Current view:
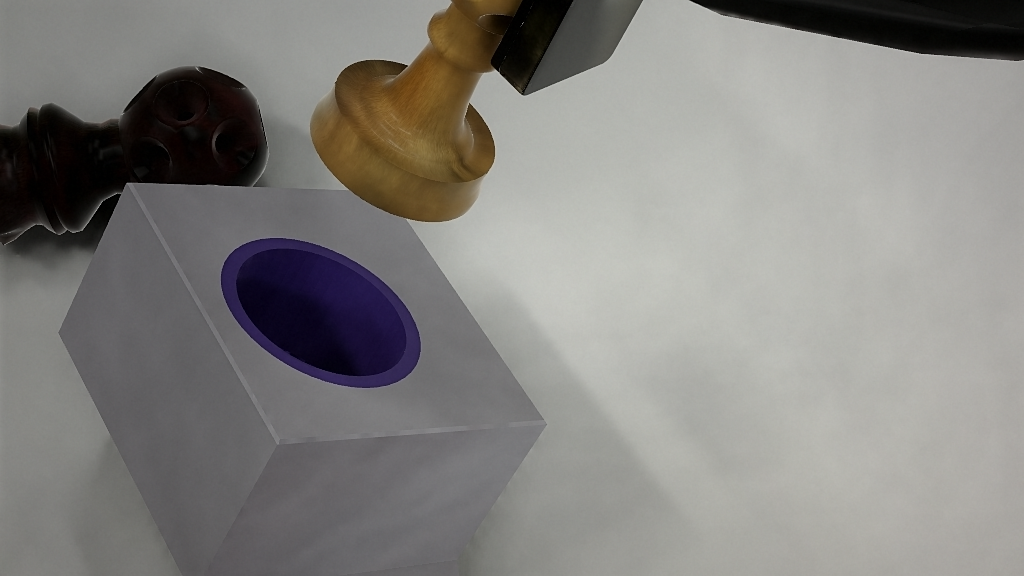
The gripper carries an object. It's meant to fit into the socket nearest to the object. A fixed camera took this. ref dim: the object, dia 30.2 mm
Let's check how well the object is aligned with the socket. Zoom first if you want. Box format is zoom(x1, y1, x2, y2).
zoom(50, 0, 610, 560)
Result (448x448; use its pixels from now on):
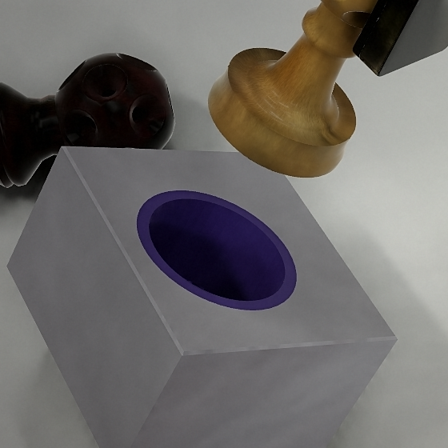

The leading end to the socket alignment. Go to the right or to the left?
Right

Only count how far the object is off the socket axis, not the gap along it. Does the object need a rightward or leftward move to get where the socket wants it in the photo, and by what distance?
Rightward, 2 mm

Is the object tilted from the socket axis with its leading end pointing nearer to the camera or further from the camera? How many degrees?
Further, 5°

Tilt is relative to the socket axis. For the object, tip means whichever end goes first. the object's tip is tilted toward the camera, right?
no

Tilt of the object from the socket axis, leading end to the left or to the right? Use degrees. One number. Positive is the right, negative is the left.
-1

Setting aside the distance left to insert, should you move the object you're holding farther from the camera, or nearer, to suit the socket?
Farther

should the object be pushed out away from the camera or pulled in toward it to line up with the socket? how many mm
pushed out away from the camera, 4 mm
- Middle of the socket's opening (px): x=218, y=248
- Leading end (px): x=274, y=128
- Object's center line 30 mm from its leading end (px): x=338, y=17
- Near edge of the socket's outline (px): x=197, y=286
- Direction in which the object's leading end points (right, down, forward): [-0.46, 0.67, 0.58]
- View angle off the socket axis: 56°
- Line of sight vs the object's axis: 56°
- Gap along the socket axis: 36 mm
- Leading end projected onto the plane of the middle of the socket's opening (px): x=205, y=253
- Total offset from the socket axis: 5 mm
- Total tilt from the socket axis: 5°
